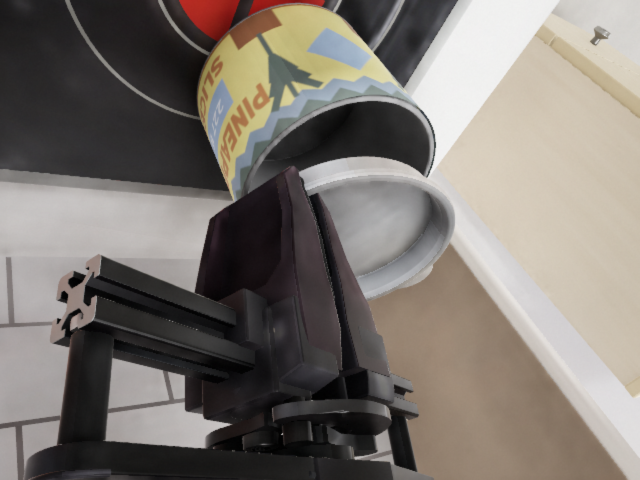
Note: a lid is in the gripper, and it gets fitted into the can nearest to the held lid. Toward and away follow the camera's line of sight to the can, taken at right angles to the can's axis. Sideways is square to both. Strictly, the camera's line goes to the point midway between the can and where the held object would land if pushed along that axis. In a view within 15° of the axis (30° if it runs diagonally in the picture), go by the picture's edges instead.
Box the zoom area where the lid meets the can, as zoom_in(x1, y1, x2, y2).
zoom_in(140, 0, 530, 390)
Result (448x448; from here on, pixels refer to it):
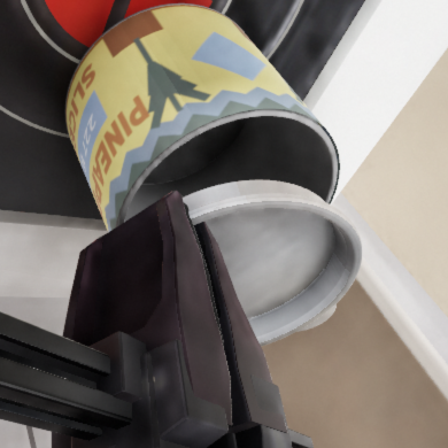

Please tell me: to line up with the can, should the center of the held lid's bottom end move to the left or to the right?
right

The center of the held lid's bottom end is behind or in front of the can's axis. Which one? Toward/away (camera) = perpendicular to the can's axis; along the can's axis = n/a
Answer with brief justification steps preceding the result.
Leading end at x=229, y=261, can at x=232, y=214
Gap along the axis ≈ 8.8 mm
Pushed straight in, it lands at x=216, y=238
Its miss has a component of 12.6 px away from the viewer
Scale that way ≈ 2.37 px/mm
Offset = 12.6 / 2.37 = 5.3 mm
Answer: behind

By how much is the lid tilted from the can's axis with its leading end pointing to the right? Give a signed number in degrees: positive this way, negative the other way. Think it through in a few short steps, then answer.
Leading end at x=229, y=261
10 mm back along its center line: x=238, y=292
If it were straight, that would be at x=245, y=289
The difference has a component of 6.9 px to the left
At about 3.99 px/mm, that's 6.9 / 3.99 = 1.7 mm
Its tail end leans asin(1.7 / 10) = 10° that way, so its leading end points to the right
Answer: 10
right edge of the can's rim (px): x=331, y=156
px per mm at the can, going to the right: 3.8
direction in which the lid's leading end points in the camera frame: [-0.21, -0.79, 0.58]
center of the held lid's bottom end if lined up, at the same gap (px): x=246, y=237
